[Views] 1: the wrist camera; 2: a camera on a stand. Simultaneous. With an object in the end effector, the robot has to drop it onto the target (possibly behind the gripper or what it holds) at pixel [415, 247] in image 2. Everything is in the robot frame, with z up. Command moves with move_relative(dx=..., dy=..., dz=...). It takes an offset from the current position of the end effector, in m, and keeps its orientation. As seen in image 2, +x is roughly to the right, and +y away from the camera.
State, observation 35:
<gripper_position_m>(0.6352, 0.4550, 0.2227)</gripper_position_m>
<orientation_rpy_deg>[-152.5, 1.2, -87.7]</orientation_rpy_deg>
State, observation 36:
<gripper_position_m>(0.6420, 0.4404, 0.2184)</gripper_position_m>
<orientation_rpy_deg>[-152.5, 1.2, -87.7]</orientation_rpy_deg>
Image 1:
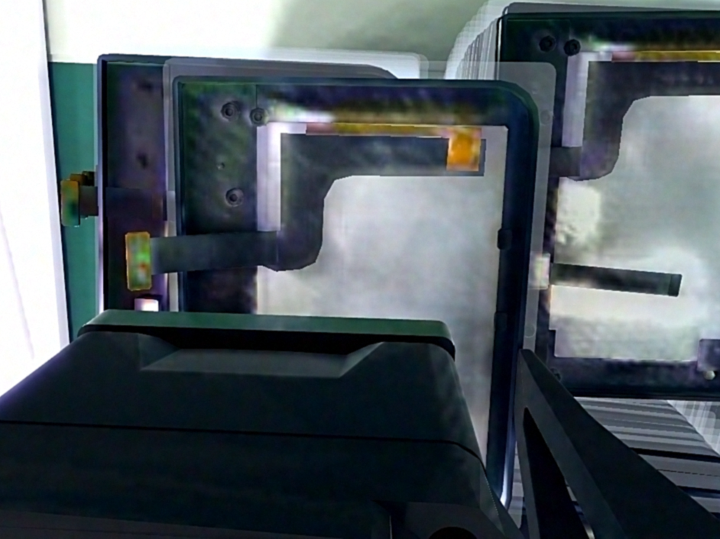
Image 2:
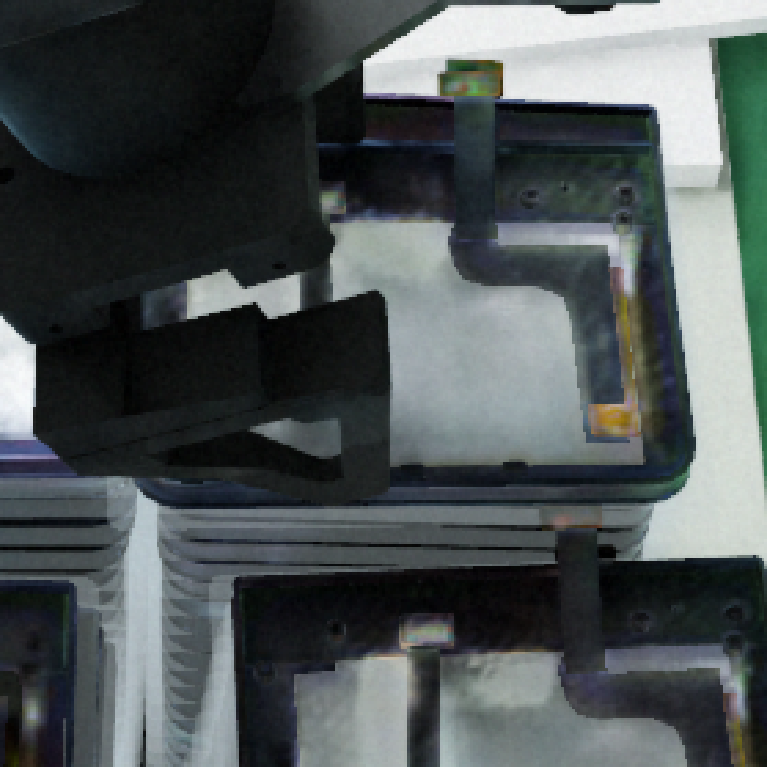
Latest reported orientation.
[-152.5, 1.2, -87.7]
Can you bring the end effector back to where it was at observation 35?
move_relative(dx=-0.0068, dy=0.0146, dz=0.0043)
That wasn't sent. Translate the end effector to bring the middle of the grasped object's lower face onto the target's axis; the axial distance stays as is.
move_relative(dx=0.0052, dy=0.0333, dz=0.0000)
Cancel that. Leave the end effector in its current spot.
move_relative(dx=0.0000, dy=0.0000, dz=0.0000)
